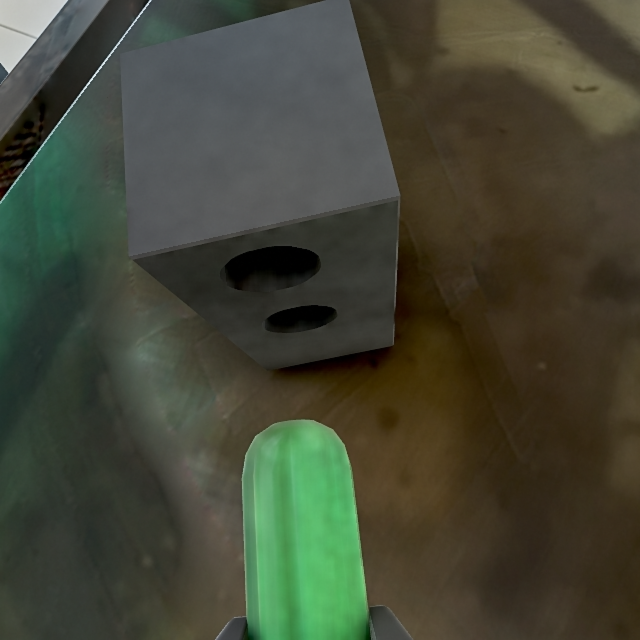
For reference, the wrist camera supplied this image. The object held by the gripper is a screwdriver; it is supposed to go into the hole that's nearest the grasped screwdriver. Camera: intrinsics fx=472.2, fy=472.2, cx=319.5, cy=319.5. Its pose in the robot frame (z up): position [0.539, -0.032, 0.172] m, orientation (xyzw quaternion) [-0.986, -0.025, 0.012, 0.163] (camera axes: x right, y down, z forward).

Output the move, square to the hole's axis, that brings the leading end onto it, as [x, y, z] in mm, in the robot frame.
[0.1, 0.0, 0.8]

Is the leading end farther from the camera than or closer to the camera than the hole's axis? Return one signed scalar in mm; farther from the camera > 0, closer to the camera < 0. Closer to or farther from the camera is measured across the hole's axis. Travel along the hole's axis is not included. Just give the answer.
0.8

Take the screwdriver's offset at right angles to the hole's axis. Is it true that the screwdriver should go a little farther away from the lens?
No

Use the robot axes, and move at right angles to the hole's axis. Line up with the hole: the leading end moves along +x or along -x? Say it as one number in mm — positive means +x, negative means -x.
0.1

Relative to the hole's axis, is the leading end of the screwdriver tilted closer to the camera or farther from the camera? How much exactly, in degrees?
2° farther

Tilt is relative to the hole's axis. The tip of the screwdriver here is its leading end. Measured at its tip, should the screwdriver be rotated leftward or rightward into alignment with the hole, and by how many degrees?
Leftward, 4°

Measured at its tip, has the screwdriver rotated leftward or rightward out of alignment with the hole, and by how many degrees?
Rightward, 4°

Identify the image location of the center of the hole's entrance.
(271, 271)

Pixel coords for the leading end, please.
(293, 421)

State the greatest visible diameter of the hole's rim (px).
102

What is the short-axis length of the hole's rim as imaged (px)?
44

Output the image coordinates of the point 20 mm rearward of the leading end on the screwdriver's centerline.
(302, 540)

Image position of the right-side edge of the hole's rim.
(321, 264)

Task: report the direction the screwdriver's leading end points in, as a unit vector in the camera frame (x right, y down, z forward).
[-0.10, -0.93, 0.37]

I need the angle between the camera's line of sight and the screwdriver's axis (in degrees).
80

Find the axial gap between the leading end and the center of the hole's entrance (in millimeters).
30.5

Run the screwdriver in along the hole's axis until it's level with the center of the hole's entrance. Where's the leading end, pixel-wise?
(271, 272)

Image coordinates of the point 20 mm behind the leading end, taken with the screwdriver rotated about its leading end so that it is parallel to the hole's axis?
(311, 538)
